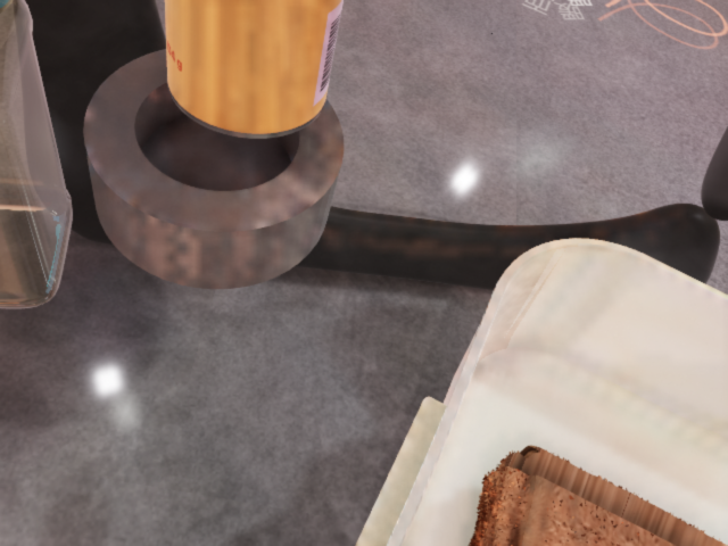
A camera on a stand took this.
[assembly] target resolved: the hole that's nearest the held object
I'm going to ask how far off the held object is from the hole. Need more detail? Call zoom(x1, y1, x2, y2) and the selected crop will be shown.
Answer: zoom(50, 0, 460, 410)
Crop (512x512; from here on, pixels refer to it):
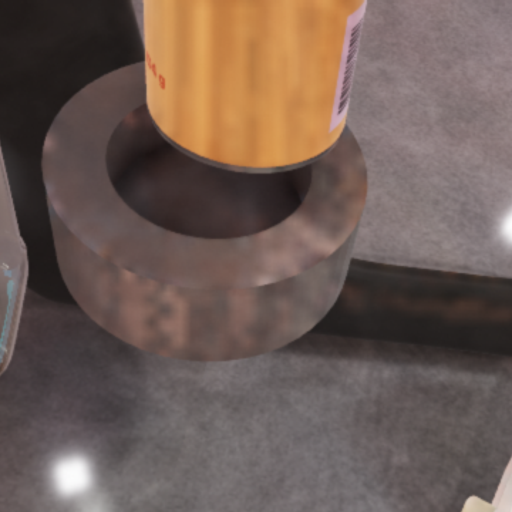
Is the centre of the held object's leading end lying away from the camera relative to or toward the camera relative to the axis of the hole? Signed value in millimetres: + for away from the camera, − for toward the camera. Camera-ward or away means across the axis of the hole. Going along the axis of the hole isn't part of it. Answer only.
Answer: 10
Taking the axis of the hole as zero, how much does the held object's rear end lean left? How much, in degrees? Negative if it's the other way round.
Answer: 1
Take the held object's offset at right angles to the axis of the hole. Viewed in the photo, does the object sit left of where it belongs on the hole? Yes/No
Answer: No
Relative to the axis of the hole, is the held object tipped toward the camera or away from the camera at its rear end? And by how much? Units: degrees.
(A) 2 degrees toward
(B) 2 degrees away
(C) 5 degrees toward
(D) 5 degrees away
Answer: D
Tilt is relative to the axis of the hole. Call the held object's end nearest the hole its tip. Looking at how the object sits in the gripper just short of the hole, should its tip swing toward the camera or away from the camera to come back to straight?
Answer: Its tip should swing 5° away from the camera.
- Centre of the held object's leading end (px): [248, 108]
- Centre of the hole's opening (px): [211, 160]
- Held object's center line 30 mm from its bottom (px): [253, 31]
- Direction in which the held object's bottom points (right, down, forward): [-0.19, 0.62, 0.76]
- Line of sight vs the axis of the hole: 45 degrees
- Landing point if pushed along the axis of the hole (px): [244, 145]
